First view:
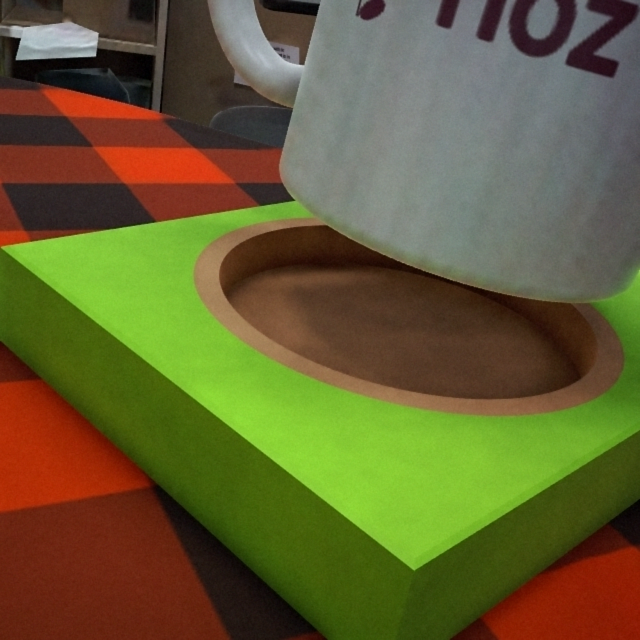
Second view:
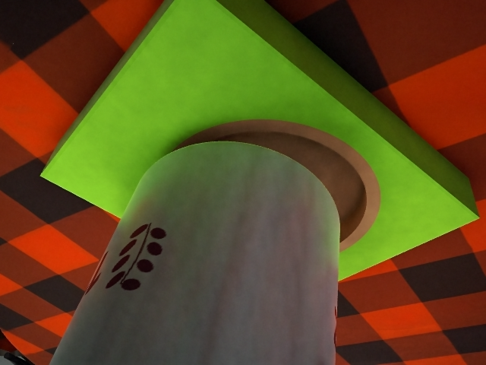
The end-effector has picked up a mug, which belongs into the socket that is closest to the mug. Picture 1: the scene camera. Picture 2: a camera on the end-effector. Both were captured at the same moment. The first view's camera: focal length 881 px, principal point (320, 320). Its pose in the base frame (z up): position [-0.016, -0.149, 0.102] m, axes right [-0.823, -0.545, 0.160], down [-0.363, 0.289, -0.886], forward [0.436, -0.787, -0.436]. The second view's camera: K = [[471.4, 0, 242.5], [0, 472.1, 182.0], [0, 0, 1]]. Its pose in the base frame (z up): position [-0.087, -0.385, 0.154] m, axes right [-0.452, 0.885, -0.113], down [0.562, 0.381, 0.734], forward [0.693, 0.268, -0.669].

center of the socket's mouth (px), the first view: (407, 296)
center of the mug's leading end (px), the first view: (450, 225)
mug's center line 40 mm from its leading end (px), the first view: (510, 50)
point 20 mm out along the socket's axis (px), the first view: (426, 213)
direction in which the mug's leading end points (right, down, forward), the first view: [-0.26, 0.88, 0.40]
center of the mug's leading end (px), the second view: (235, 219)
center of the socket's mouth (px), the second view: (265, 205)
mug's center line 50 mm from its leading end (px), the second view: (209, 330)
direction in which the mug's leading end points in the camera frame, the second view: [0.16, -0.66, 0.73]
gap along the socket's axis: 15 mm
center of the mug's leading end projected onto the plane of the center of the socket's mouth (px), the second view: (239, 192)
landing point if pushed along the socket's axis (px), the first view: (436, 283)
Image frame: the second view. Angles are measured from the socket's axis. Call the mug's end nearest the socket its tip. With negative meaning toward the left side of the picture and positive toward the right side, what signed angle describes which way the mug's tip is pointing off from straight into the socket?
+3°
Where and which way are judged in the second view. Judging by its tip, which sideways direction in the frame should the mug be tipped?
Left
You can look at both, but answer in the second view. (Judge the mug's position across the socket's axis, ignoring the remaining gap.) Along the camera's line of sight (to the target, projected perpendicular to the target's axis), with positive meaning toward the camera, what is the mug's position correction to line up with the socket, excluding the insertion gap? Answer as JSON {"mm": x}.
{"mm": -6}
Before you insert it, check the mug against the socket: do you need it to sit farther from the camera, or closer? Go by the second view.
Farther
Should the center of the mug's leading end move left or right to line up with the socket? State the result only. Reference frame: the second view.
right
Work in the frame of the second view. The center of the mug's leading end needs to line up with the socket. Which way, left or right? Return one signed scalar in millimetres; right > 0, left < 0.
12
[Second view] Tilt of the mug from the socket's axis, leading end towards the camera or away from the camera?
away
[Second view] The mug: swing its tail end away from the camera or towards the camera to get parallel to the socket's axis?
away
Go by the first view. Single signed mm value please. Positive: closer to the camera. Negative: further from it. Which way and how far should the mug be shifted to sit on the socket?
12
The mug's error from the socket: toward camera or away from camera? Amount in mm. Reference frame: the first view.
Away from camera, 12 mm.
